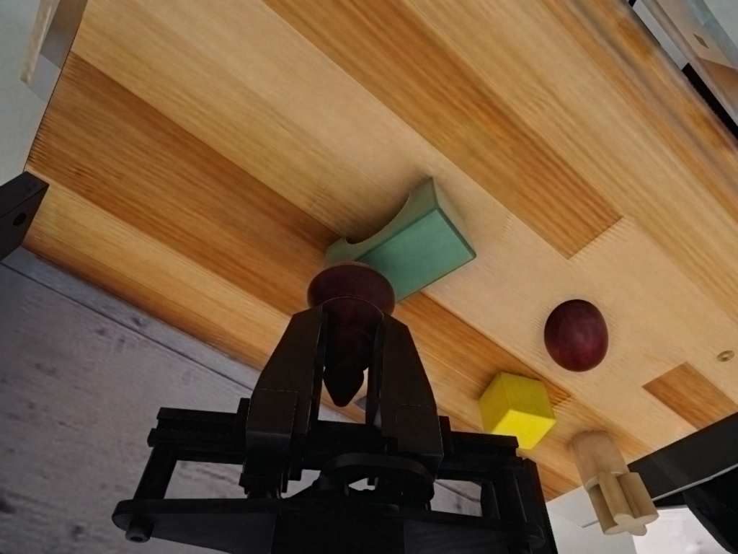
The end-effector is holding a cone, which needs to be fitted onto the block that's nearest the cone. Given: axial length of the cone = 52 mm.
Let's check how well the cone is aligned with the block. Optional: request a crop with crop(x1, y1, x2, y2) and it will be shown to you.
crop(180, 60, 610, 490)
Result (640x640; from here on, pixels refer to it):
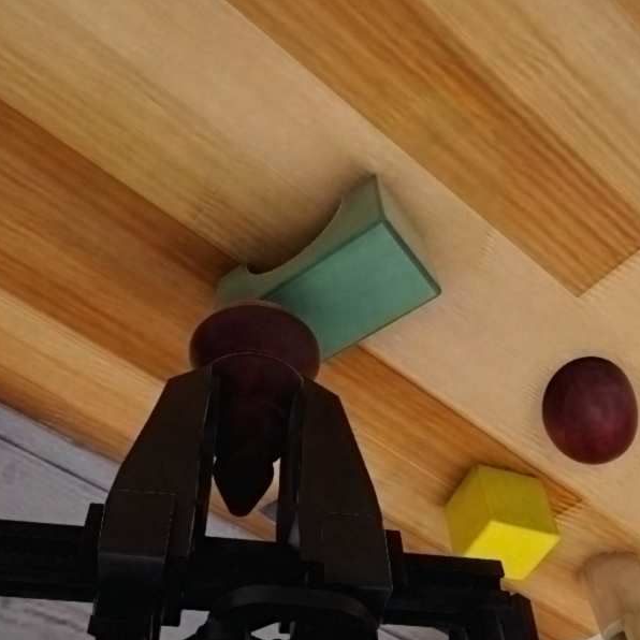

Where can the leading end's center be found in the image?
(256,340)

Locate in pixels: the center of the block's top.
(322,314)

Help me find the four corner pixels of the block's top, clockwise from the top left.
(205,332), (384,216), (444,295), (271,395)

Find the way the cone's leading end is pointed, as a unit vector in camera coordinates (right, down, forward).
[0.04, -0.68, 0.73]

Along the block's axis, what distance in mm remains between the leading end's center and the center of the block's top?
12.5 mm

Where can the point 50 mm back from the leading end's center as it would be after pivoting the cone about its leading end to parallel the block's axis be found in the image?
(241,487)

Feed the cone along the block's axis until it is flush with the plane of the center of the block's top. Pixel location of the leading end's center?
(259,313)

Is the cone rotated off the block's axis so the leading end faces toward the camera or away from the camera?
toward

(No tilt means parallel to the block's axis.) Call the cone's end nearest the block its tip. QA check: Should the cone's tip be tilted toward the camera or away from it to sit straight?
The tip should be tilted 7° away from the camera.

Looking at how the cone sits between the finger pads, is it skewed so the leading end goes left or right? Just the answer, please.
right
